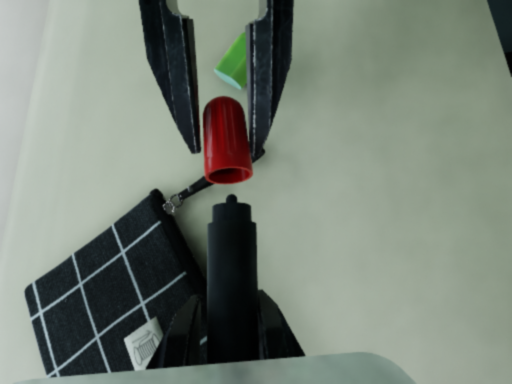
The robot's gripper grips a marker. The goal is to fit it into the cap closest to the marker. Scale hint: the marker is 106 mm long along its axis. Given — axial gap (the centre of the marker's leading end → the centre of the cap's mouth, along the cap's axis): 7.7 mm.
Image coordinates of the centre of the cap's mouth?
(229, 176)
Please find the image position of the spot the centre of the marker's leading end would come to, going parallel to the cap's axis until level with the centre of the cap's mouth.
(229, 176)
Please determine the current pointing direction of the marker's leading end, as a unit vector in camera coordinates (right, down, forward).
[-0.03, -0.96, 0.27]
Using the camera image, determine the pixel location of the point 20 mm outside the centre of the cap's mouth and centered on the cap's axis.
(233, 224)
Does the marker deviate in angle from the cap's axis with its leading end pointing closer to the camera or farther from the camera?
Closer
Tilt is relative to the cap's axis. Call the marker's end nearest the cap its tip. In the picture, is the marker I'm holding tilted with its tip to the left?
No
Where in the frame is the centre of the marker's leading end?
(231, 194)
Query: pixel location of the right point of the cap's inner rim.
(249, 174)
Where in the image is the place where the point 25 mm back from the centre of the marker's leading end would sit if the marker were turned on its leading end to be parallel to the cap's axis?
(237, 257)
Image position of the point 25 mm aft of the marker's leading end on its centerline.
(232, 258)
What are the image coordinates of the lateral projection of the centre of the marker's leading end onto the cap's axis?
(230, 194)
